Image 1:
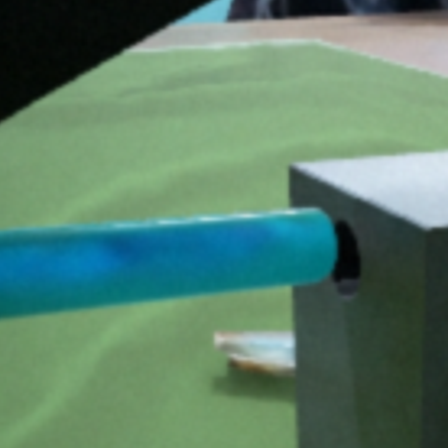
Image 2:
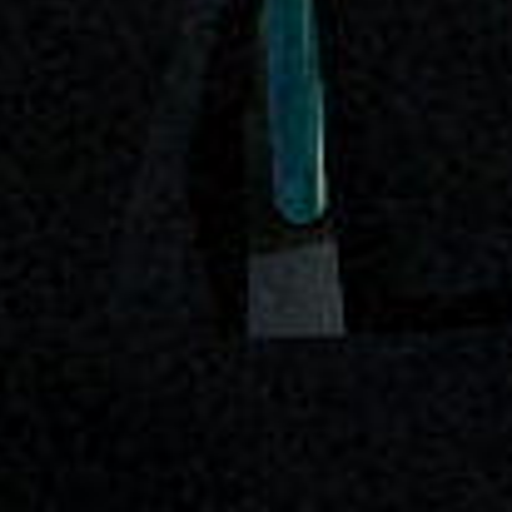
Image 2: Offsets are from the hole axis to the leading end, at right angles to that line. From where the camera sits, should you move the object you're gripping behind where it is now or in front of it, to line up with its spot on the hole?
Behind

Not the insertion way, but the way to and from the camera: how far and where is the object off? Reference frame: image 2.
2.6 mm too close to the camera

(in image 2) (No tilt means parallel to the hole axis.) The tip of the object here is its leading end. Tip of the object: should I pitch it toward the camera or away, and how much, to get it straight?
Toward, 2°

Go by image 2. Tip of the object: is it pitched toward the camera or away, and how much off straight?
Away, 2°

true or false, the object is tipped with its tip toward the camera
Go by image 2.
false
